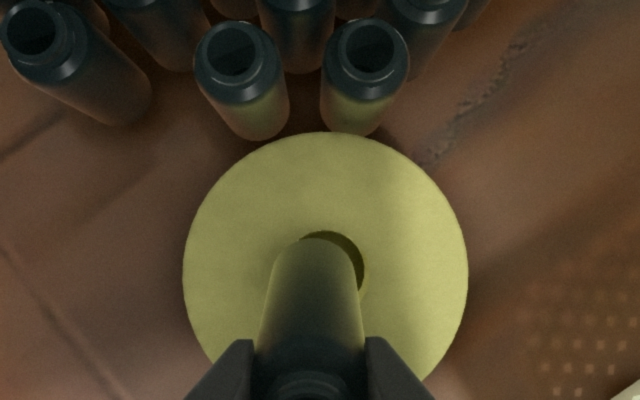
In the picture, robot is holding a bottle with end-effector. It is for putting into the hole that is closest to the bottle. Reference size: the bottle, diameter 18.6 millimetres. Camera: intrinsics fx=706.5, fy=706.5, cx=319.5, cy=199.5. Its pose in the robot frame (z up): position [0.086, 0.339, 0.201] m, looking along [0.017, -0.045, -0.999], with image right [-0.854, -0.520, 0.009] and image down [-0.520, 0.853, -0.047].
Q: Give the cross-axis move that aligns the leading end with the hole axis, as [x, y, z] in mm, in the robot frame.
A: [-2.5, -1.6, 0.0]

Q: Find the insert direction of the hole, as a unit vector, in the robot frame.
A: [0.00, 0.00, -1.00]

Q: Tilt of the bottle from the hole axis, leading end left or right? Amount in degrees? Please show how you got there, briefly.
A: Leading end at [313, 277]
50 mm back along its center line: [309, 383]
If it were straight, that would be at [313, 297]
The difference has a component of 3.4 px left
At about 6.5 px/mm, that's 3.4 / 6.5 = 0.5 mm
Its tail end leans asin(0.5 / 50) = 1° that way, so its leading end points right
So: 1° right

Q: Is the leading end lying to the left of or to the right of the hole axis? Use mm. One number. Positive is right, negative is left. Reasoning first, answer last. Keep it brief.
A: Leading end at [313, 277], hole at [325, 274]
Gap along the axis ≈ 11.4 mm
Pushed straight in, it lands at [313, 274]
Its miss has a component of 12.4 px left
Scale that way ≈ 4.17 px/mm
Offset = 12.4 / 4.17 = 3.0 mm
So: -3.0

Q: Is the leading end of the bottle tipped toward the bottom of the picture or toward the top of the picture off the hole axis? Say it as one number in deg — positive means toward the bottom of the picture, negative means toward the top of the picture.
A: -15

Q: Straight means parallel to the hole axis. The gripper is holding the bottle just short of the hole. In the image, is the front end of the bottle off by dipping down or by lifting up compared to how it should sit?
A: up

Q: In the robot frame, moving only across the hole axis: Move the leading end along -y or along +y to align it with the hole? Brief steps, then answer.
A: Move right ≈ 3.0 mm, along [-0.85, -0.52, 0.00]
Move toward the bottom of the picture ≈ -0.1 mm, along [-0.52, 0.85, 0.00]
y: 3.0 × -0.52 + -0.1 × 0.85 = -1.6 mm
So: -y

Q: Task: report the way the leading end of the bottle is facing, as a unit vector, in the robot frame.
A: [0.13, -0.23, -0.96]
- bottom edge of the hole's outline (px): [325, 318]
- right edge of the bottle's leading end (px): [355, 277]
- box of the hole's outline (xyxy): [281, 230, 369, 318]
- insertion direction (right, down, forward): [-0.01, 0.05, 1.00]
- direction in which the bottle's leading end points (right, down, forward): [0.00, -0.22, 0.98]
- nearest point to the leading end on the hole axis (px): [326, 276]
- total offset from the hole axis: 3.0 mm
